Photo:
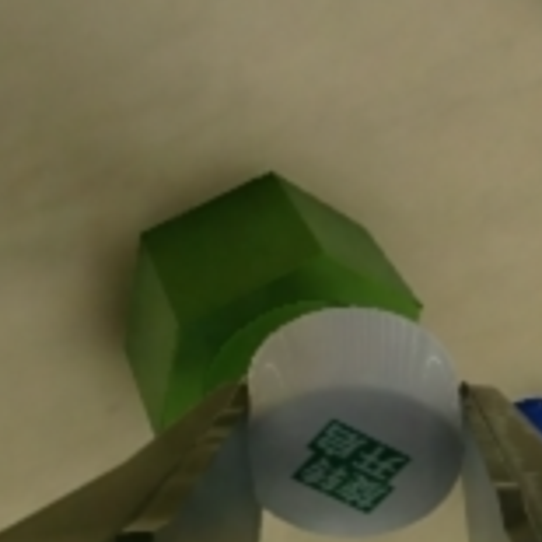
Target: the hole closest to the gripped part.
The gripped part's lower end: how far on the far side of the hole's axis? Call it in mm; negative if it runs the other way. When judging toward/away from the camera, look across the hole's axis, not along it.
-14.3
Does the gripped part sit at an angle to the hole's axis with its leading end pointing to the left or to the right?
right
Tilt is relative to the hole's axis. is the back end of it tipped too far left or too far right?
left
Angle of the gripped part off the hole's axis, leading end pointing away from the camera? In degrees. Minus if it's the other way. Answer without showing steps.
9
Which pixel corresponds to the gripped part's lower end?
x=352, y=387
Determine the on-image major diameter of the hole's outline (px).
190 px
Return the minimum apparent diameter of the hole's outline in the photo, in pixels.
130 px
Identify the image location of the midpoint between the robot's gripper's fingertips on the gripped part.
x=351, y=373
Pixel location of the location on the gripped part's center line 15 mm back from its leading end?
x=351, y=466
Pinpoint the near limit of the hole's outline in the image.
x=260, y=316
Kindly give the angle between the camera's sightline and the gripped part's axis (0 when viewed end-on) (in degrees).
43°
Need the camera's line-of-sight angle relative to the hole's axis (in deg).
46°
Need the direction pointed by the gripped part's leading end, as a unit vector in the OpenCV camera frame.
[-0.02, -0.55, 0.84]
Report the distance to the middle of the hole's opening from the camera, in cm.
17.3 cm
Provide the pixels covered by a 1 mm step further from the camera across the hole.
4.1
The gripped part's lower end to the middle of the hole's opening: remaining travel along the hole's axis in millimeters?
21.1 mm
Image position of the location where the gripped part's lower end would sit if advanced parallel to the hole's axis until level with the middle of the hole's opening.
x=301, y=300
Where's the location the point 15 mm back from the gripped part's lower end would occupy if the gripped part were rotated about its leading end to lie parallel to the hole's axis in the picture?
x=395, y=461
